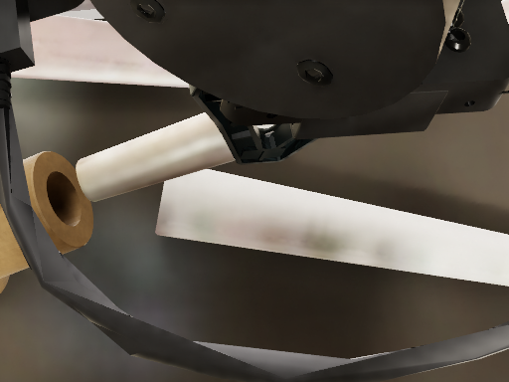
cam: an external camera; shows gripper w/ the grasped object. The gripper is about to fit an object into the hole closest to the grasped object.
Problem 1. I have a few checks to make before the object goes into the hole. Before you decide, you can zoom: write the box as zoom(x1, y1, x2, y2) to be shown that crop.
zoom(40, 40, 320, 320)
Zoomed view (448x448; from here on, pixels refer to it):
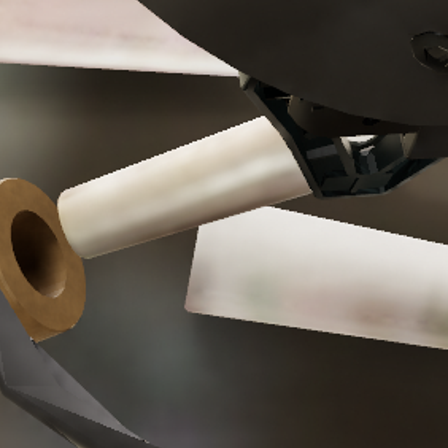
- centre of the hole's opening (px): (38, 253)
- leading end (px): (71, 226)
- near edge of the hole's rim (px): (16, 262)
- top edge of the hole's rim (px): (20, 210)
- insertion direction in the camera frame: [-0.87, 0.33, 0.38]
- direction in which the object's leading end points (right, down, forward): [-0.94, 0.31, 0.17]
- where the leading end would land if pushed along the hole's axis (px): (42, 238)
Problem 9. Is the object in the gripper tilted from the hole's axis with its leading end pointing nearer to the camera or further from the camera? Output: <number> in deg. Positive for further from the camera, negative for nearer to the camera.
-12
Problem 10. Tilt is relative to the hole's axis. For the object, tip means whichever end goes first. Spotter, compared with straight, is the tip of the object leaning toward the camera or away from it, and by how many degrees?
Toward the camera, 12°
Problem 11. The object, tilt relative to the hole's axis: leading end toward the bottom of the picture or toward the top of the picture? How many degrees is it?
up, 4°
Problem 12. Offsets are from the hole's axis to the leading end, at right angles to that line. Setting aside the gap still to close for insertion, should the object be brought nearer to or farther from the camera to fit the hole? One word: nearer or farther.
nearer
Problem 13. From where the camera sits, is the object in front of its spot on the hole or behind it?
behind
